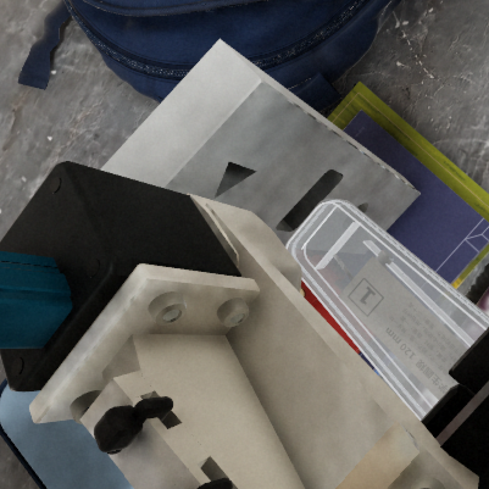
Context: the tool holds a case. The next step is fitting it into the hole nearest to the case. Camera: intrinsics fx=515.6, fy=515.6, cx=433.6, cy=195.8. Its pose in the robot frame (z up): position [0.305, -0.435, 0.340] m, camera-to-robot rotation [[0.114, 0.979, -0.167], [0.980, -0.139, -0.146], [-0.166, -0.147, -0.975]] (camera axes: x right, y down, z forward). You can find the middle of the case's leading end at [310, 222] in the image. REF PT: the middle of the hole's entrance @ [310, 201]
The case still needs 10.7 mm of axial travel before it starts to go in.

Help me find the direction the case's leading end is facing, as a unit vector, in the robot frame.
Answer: [-0.76, -0.65, 0.00]

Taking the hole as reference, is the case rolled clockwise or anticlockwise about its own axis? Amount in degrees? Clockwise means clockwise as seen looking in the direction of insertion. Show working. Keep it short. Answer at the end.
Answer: Across its leading end, its midline runs from [289, 247] to [330, 196]
Matched to the hole, that would run from [287, 247] to [332, 197]
So it's rolled about 7° anticlockwise
Final answer: 7 deg anticlockwise

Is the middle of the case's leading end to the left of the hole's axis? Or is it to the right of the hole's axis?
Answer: Left

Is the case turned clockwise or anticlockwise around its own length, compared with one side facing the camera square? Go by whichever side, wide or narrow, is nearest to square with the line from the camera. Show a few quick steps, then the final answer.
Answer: Across its leading end, its midline runs from [289, 247] to [330, 196]
Square to the camera, that would run from [284, 246] to [334, 198]
So it's rolled about 19° anticlockwise
Final answer: Anticlockwise

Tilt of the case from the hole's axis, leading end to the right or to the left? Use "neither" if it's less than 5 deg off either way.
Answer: neither

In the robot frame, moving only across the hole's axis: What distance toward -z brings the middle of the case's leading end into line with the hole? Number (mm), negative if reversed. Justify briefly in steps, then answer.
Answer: Move to the right ≈ 5.8 mm, along [-0.62, 0.76, -0.20]
Move further from the camera ≈ 11.3 mm, along [0.13, -0.16, -0.98]
z: 5.8 × -0.2 + 11.3 × -0.98 = -12.2 mm
Final answer: 12.2

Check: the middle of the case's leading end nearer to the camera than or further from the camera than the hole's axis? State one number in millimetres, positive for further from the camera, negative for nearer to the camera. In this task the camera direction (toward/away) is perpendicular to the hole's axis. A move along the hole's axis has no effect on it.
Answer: -11.3

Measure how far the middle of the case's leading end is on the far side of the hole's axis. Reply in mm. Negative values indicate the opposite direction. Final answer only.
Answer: -11.3

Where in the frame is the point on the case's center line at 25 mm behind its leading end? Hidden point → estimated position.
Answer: [354, 266]

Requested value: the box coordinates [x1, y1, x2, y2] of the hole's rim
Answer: [272, 167, 345, 232]

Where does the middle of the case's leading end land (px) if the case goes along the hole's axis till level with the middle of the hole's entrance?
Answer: [292, 203]
